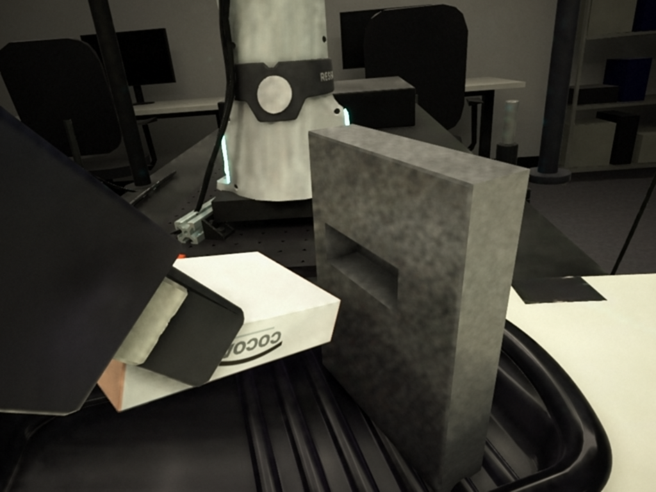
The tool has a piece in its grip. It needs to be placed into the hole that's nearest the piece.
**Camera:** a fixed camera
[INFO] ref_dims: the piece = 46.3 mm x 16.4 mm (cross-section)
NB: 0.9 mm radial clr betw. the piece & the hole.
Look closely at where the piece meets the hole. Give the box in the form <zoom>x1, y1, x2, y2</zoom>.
<zoom>170, 160, 440, 430</zoom>
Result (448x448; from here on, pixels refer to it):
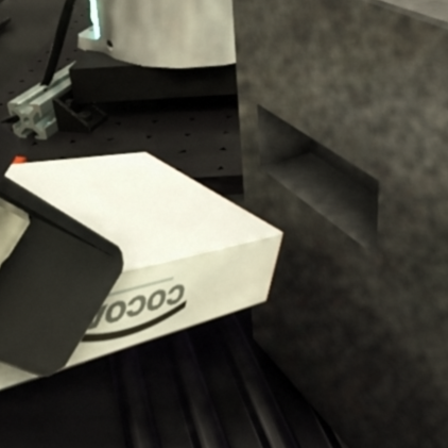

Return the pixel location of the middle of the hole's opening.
[311, 173]

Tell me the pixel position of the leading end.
[202, 221]

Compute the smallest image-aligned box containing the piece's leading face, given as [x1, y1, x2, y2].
[134, 151, 284, 302]

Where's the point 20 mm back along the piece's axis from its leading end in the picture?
[131, 235]

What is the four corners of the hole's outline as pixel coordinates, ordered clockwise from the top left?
[257, 103], [378, 180], [376, 256], [260, 167]

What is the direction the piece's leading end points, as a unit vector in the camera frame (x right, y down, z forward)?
[0.67, -0.06, 0.74]

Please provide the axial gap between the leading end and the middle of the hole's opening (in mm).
25 mm

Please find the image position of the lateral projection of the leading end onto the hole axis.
[215, 205]

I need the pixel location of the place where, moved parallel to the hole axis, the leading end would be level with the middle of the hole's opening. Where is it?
[293, 190]

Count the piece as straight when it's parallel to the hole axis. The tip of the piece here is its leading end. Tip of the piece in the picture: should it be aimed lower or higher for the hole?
higher

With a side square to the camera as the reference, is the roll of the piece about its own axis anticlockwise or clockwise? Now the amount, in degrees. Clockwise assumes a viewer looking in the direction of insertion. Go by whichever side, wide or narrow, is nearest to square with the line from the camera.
clockwise, 32°

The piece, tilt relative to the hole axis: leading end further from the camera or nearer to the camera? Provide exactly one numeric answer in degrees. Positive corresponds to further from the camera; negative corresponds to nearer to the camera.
+23

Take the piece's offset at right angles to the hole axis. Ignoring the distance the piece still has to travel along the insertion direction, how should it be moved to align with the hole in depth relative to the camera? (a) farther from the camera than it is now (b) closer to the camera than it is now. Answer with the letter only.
b

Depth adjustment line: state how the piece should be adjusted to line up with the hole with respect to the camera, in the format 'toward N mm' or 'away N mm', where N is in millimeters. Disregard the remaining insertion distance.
toward 11 mm

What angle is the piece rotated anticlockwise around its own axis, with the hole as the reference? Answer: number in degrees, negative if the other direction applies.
-2
